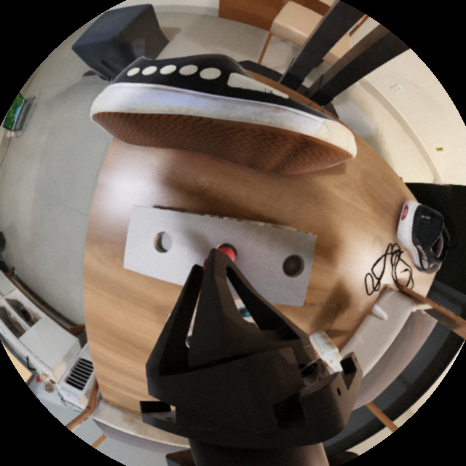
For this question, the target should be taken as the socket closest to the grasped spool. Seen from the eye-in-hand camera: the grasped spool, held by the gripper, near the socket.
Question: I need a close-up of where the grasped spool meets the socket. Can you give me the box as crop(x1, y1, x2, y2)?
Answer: crop(190, 200, 290, 300)
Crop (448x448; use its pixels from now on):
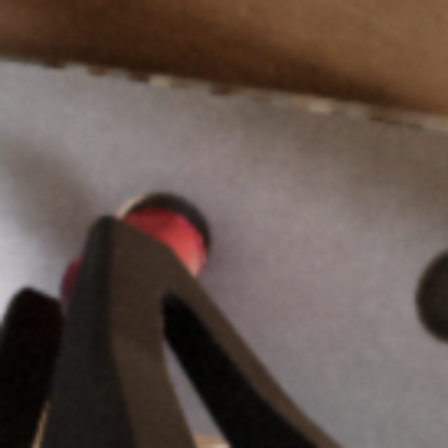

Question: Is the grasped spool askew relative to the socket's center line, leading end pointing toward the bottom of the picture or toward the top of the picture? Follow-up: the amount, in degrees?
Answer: Unclear from this view: probably between 27° up and 29° down. I'd look again from closer, or from another side.

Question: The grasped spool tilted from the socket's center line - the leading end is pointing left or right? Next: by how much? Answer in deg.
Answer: Can't tell exactly from this view: probably between 7° left and 49° right. I'd look again from closer, or from another side.

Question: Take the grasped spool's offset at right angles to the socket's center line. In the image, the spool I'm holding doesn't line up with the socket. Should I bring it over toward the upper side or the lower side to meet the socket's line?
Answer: upper

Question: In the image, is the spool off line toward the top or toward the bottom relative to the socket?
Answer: Toward the bottom
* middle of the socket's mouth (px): (157, 244)
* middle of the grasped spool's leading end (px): (158, 253)
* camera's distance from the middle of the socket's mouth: 14.9 cm
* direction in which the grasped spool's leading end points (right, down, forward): [0.27, -0.20, 0.94]

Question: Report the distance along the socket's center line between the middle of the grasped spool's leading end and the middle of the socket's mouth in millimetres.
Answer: Can't tell exactly from nearly end-on: probably 1 to 16 mm. A side view would settle it.
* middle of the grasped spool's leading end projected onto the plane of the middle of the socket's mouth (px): (161, 251)
